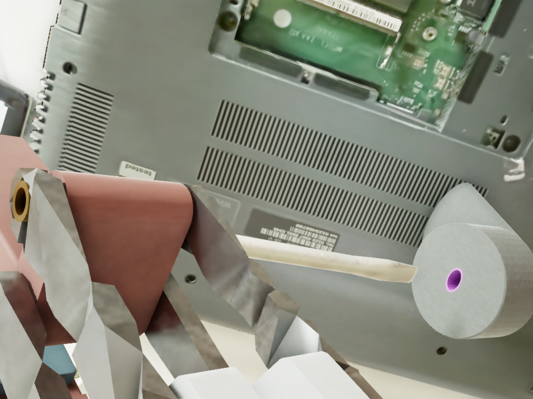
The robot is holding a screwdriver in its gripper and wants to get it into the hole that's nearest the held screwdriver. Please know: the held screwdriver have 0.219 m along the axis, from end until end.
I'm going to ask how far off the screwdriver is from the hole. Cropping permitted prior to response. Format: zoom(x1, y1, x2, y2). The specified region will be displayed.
zoom(360, 210, 520, 370)
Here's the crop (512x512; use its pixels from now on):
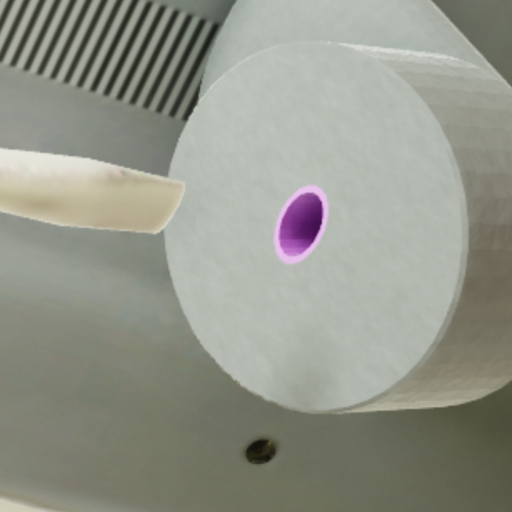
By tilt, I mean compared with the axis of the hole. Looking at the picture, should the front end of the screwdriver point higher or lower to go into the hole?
higher
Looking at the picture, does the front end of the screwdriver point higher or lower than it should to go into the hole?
lower
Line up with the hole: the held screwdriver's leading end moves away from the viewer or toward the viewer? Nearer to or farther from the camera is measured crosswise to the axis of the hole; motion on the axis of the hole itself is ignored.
Away
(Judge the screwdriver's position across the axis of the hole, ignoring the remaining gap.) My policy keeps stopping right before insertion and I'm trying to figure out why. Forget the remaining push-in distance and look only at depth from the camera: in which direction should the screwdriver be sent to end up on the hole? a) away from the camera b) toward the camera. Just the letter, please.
a
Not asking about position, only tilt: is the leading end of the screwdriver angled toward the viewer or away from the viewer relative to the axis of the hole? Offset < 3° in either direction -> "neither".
neither
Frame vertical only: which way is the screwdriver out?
Toward the top
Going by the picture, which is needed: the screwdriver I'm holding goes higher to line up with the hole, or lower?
lower
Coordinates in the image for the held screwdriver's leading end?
(170, 207)
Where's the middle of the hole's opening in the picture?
(300, 224)
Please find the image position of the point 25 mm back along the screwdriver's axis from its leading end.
(20, 185)
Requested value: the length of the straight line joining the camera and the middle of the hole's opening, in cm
26.0 cm
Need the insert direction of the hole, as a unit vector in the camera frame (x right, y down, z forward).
[0.83, 0.09, 0.54]
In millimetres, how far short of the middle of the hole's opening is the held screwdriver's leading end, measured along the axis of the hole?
28 mm
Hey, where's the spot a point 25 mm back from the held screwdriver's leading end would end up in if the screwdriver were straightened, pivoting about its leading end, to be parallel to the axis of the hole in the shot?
(18, 203)
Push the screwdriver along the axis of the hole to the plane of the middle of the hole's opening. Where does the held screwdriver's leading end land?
(319, 212)
